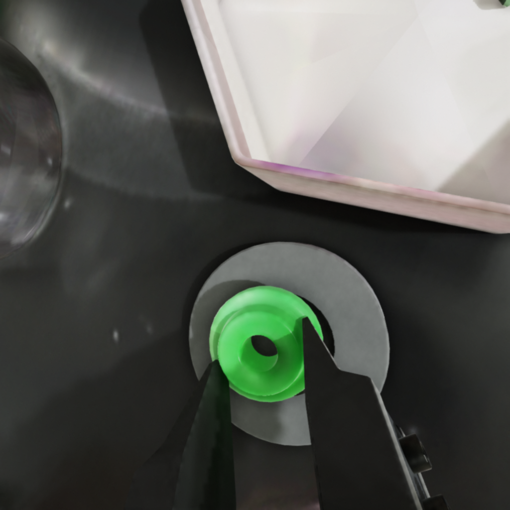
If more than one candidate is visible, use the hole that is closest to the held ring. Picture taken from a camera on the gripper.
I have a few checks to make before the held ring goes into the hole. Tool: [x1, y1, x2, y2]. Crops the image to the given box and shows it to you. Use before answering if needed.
[200, 210, 440, 450]
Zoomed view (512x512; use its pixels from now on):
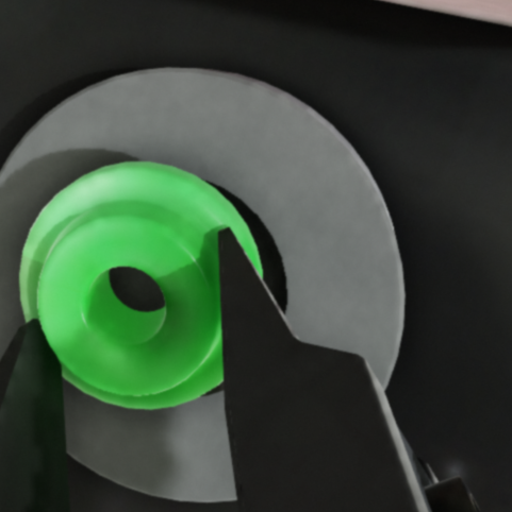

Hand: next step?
Tilt the held ring's tail end 4° left and 3° toward the top of the picture, pivoting on its leading end. Shift the held ring 1 mm right and 5 mm toward the bottom of the picture. Then guide it straight in.
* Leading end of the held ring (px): [143, 276]
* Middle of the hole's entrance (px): [172, 285]
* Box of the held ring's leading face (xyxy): [32, 160, 263, 391]
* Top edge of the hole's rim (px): [173, 173]
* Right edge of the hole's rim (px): [287, 294]
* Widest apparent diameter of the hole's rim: 229 px
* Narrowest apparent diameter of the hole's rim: 212 px
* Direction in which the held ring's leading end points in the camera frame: [0.22, -0.07, 0.97]
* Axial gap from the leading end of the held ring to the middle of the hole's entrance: 14 mm
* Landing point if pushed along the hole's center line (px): [166, 255]
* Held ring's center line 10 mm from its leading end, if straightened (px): [123, 295]
